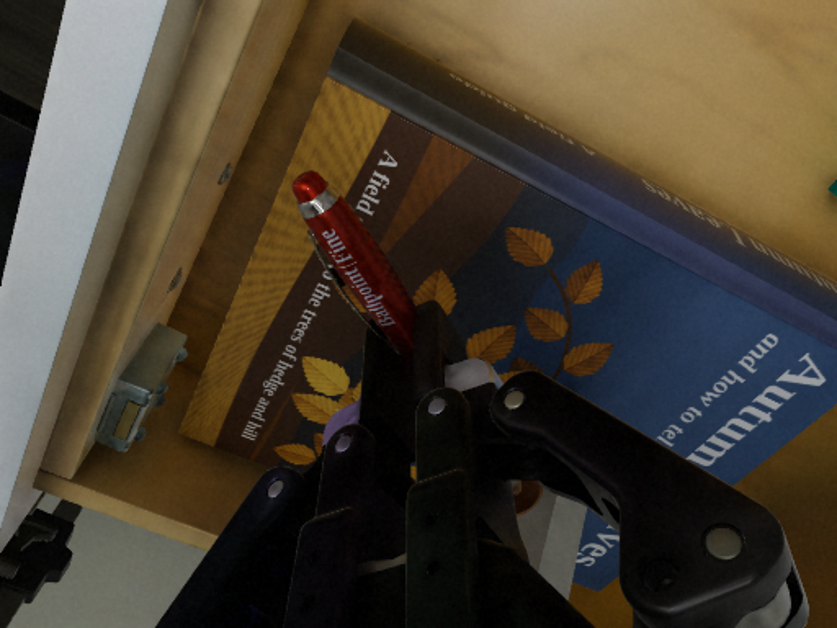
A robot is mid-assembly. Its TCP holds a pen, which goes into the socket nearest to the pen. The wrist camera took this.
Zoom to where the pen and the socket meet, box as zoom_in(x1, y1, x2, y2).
zoom_in(430, 400, 600, 570)
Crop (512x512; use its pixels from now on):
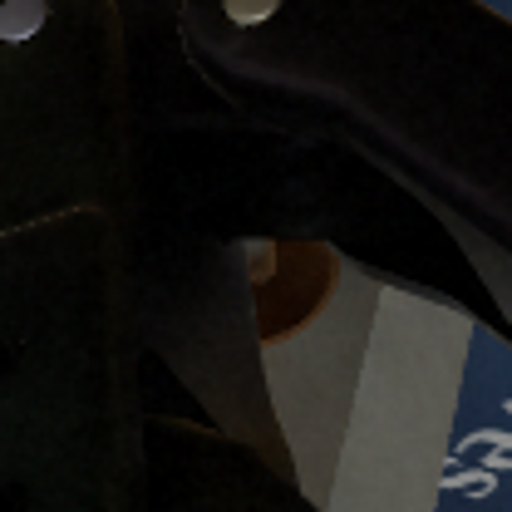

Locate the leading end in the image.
[261, 269]

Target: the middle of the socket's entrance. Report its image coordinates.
[265, 279]

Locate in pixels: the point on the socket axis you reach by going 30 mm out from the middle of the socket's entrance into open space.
[157, 117]

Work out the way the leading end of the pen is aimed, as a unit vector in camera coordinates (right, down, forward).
[0.46, 0.70, 0.54]

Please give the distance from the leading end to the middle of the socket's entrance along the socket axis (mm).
3.5 mm

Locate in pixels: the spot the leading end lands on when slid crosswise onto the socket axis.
[253, 261]

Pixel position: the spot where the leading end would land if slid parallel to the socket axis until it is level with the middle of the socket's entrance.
[273, 287]

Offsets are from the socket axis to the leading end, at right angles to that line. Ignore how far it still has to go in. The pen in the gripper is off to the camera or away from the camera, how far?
To the camera, 1.8 mm.

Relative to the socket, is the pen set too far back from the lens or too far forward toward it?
Too far forward toward the lens, 1.8 mm.

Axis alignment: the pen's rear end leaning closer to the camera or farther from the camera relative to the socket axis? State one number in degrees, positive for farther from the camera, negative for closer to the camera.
-4.7

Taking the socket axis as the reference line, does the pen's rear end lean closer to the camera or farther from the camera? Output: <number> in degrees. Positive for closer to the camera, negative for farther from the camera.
4.7
